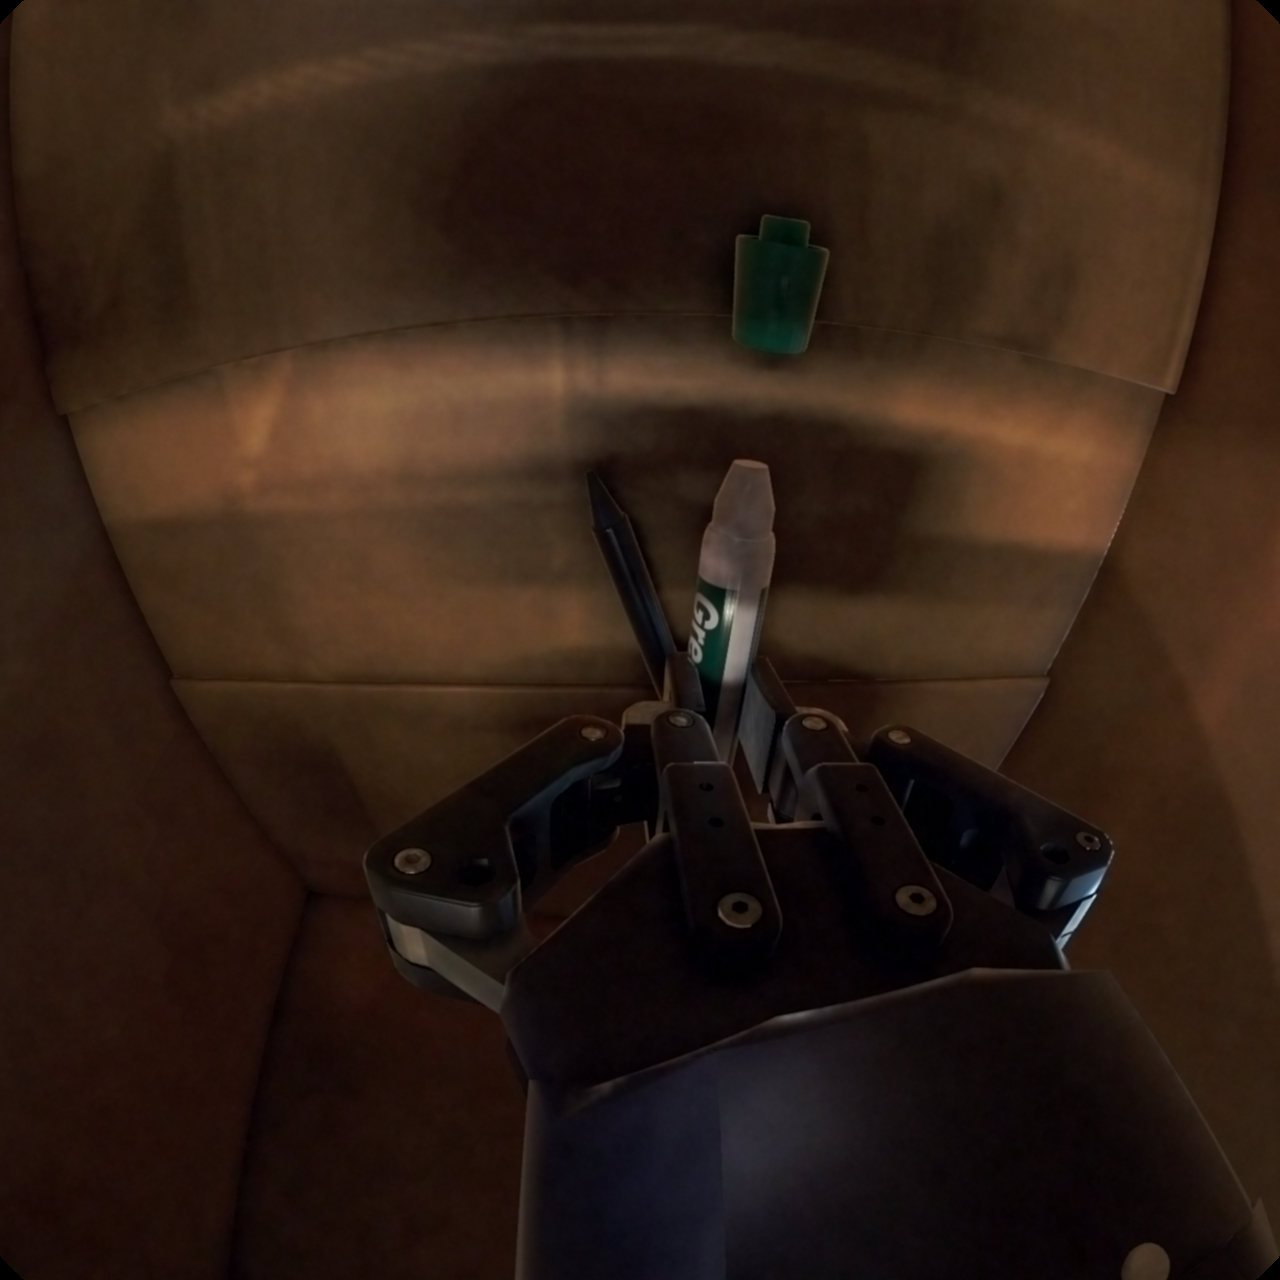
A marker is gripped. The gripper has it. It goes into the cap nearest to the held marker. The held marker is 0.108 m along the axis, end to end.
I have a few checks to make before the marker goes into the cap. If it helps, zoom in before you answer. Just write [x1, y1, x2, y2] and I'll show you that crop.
[460, 230, 920, 690]
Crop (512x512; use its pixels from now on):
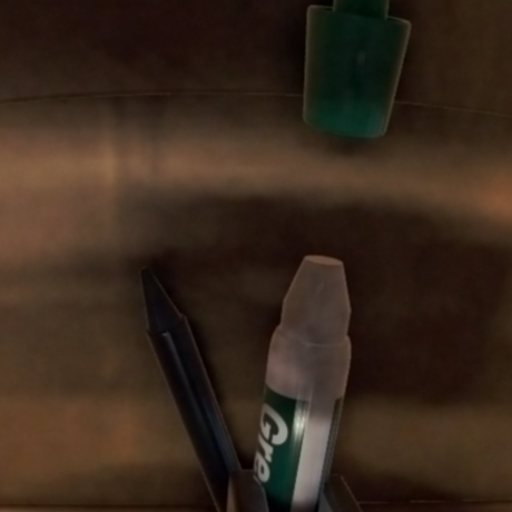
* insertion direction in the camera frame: [0.06, -0.75, -0.66]
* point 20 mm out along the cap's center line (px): [330, 217]
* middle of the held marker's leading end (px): [323, 260]
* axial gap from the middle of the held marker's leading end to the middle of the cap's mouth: 28.7 mm
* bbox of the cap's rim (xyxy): [306, 116, 381, 136]
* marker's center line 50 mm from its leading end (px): [291, 467]

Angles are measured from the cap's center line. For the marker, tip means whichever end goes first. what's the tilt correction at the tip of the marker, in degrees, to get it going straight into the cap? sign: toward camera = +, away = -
+12.5°

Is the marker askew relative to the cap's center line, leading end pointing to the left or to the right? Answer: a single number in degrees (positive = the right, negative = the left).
-1.4
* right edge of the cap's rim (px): [381, 132]
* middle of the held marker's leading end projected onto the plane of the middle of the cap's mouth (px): [344, 128]
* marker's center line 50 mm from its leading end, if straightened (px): [291, 442]

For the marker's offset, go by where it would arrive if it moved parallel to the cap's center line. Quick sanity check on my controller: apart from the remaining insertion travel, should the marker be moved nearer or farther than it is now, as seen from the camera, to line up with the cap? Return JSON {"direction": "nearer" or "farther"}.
{"direction": "farther"}

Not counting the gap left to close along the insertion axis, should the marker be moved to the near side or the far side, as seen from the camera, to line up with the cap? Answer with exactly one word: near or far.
far
